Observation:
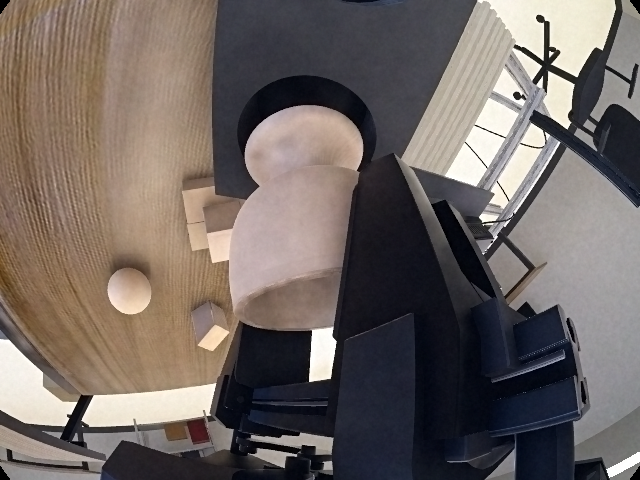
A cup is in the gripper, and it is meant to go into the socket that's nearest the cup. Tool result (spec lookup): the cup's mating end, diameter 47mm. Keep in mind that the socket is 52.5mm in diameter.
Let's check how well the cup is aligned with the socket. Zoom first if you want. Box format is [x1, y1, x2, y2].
[160, 10, 500, 350]
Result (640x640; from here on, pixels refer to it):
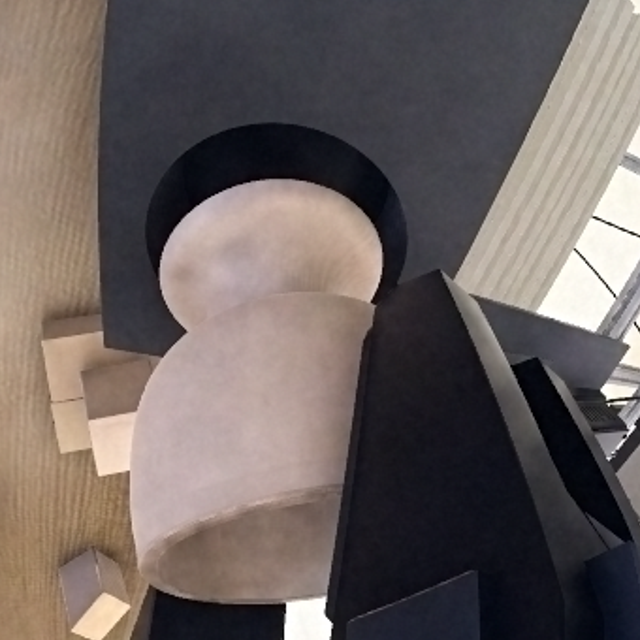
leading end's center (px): (271, 270)
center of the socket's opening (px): (274, 248)
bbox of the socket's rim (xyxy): [145, 122, 406, 345]
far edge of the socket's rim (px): (260, 343)
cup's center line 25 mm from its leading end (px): (287, 370)
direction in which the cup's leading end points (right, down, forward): [-0.14, -0.85, 0.51]
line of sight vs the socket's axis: 32 deg
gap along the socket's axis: 5 mm
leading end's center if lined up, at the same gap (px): (272, 260)
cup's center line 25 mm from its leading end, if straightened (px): (258, 358)
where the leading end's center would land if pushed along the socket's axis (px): (273, 258)

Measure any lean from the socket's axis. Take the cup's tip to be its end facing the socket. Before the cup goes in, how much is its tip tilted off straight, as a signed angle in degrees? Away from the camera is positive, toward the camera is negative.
-5°

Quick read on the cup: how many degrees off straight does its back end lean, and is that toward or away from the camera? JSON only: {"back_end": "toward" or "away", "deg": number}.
{"back_end": "away", "deg": 5}

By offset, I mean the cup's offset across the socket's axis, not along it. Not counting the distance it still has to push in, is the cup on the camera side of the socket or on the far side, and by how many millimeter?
On the far side, 2 mm.

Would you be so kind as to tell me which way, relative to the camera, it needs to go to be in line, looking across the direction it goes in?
Toward the camera

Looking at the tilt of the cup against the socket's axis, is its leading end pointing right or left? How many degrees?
11 deg left

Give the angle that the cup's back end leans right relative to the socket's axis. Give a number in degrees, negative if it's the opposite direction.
11
